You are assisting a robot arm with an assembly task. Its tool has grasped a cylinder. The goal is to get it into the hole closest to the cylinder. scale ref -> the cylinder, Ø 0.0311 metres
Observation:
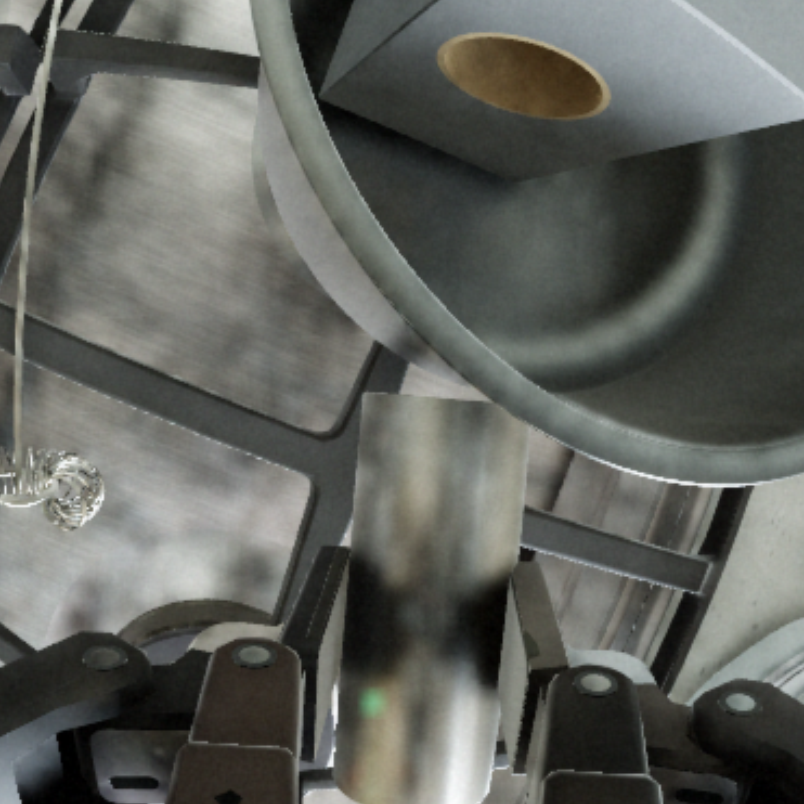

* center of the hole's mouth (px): x=522, y=80
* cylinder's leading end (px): x=447, y=398
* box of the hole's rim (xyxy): [444, 37, 602, 116]
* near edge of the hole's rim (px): x=531, y=43
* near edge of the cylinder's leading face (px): x=448, y=398
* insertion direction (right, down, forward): [0.28, -0.95, 0.12]
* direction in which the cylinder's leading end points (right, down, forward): [0.09, -0.98, 0.16]
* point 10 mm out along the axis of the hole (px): x=510, y=124
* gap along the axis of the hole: 65 mm
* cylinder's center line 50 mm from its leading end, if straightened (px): x=372, y=645
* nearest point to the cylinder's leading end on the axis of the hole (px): x=434, y=395
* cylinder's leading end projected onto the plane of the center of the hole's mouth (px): x=535, y=83
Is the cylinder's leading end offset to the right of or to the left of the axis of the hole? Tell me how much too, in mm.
right, 3 mm
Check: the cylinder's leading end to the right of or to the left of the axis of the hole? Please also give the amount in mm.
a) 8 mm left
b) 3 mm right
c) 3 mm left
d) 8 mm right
b
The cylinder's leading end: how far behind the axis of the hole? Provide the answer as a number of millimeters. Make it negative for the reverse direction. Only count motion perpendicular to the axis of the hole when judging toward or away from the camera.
0
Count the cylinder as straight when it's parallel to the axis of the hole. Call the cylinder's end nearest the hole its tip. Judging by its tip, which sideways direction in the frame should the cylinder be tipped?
Right
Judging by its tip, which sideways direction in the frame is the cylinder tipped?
Left
